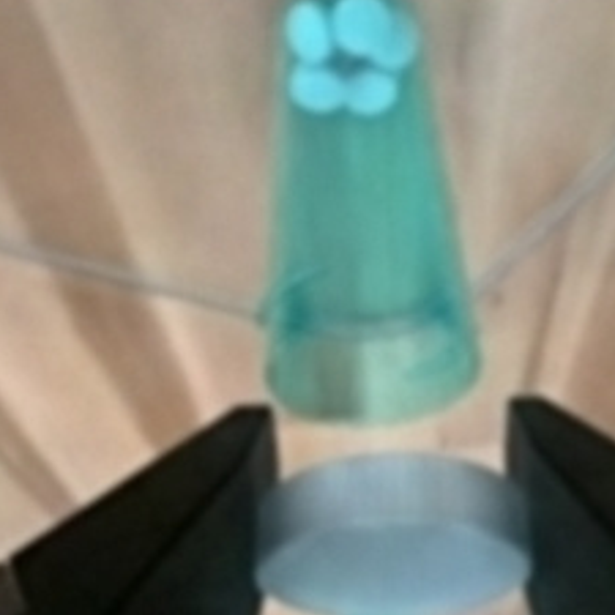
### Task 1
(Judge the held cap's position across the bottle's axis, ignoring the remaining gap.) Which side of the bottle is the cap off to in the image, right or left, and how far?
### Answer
Right, 1 mm
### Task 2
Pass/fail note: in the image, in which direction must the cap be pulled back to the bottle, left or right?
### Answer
Left
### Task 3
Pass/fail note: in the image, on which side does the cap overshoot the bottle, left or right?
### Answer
Right
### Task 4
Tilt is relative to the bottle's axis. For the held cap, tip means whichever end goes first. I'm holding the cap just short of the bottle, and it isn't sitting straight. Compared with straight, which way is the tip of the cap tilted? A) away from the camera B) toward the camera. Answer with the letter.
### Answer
A
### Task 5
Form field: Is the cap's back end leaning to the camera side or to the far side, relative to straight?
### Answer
The back end leans 2° to the camera side.
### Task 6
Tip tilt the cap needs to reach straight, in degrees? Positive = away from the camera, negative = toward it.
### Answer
-2°
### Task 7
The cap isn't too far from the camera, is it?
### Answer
Yes, it is.
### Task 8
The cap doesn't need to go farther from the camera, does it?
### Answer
No, it doesn't.
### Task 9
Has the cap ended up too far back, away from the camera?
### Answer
Yes
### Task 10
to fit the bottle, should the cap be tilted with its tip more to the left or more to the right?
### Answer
left
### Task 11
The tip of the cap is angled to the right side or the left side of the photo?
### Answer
It is angled to the right side.
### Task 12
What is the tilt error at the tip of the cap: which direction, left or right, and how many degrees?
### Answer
Right, 3°
